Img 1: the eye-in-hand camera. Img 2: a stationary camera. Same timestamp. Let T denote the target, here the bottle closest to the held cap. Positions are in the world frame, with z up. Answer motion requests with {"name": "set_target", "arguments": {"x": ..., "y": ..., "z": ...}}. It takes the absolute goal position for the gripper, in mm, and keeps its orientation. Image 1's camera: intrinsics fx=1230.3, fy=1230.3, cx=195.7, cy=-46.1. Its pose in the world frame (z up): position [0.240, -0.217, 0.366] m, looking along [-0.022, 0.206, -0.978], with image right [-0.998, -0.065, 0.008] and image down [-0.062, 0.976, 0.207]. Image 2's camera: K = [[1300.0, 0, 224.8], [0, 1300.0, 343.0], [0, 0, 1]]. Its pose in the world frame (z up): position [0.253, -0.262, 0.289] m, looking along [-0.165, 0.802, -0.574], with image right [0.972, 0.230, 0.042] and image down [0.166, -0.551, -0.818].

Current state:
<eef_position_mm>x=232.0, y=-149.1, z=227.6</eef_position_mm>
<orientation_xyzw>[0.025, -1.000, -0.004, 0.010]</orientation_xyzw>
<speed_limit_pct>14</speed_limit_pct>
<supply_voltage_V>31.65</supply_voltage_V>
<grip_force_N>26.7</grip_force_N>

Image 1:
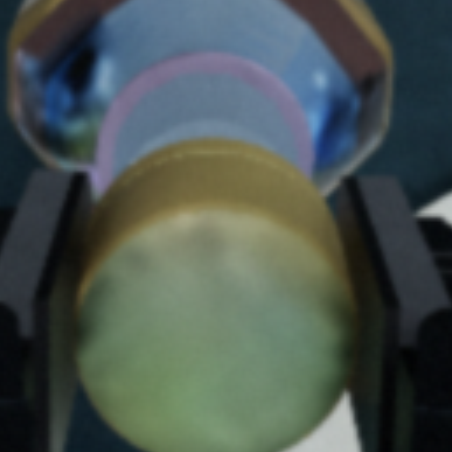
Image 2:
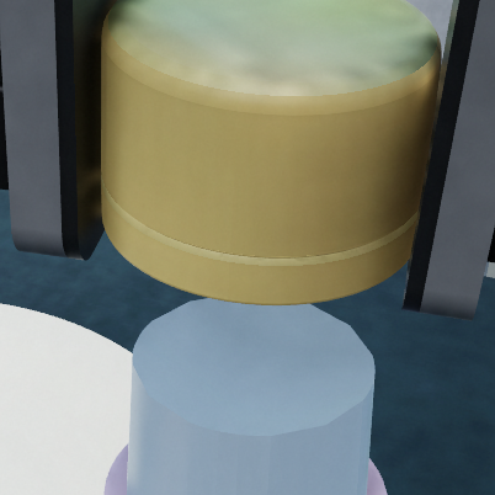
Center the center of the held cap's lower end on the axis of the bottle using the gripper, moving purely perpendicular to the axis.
{"name": "set_target", "arguments": {"x": 231.9, "y": -147.0, "z": 227.6}}
